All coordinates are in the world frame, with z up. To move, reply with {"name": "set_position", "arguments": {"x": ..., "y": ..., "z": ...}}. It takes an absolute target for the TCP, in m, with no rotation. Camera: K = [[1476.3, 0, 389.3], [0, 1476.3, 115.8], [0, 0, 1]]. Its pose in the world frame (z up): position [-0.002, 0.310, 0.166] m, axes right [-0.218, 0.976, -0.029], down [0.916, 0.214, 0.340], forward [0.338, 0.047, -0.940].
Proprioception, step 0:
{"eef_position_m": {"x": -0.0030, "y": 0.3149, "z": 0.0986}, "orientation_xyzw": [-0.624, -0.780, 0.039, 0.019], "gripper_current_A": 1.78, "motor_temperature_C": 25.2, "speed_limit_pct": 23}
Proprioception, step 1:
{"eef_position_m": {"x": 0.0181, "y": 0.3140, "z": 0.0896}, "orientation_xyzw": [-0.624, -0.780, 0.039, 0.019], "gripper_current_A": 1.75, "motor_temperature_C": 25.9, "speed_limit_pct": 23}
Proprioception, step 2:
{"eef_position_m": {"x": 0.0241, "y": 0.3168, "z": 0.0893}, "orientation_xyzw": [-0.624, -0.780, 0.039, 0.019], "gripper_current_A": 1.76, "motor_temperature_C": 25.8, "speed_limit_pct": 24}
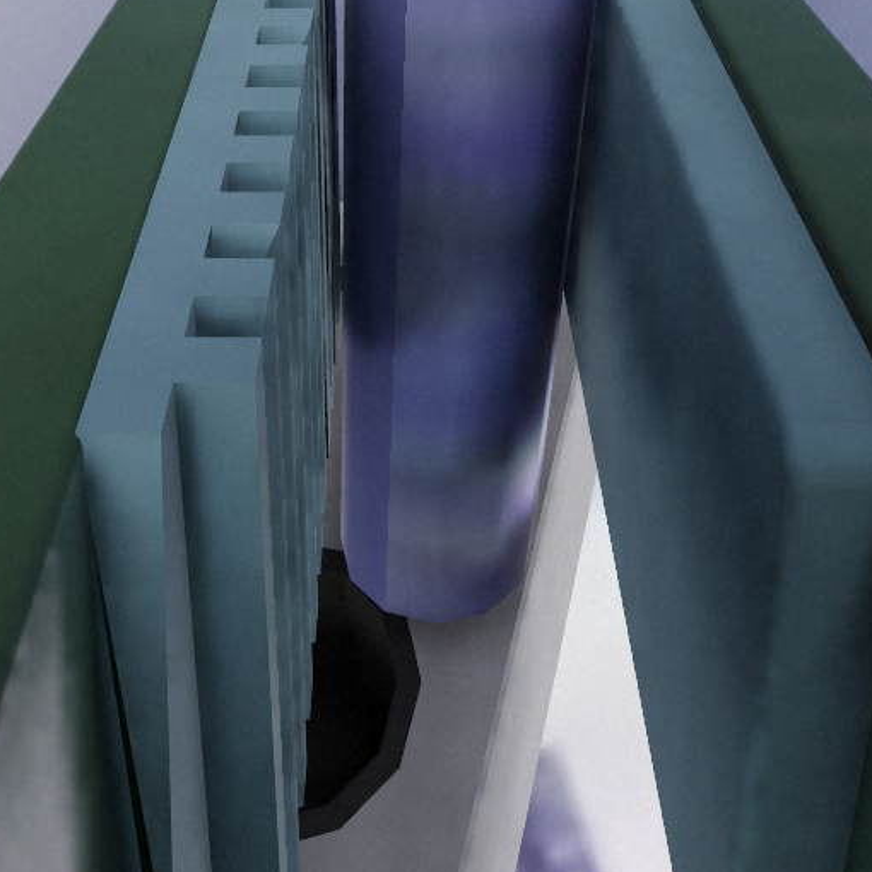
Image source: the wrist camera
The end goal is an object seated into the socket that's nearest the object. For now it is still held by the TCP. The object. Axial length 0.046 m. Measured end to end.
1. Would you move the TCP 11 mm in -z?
{"name": "set_position", "arguments": {"x": 0.0241, "y": 0.3168, "z": 0.0783}}
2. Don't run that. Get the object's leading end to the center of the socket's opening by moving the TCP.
{"name": "set_position", "arguments": {"x": 0.0380, "y": 0.3088, "z": 0.0881}}
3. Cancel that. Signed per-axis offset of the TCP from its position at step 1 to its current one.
{"x": 0.0060, "y": 0.0028, "z": -0.0003}
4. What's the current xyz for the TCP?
{"x": 0.0241, "y": 0.3168, "z": 0.0893}
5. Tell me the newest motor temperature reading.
25.8 C
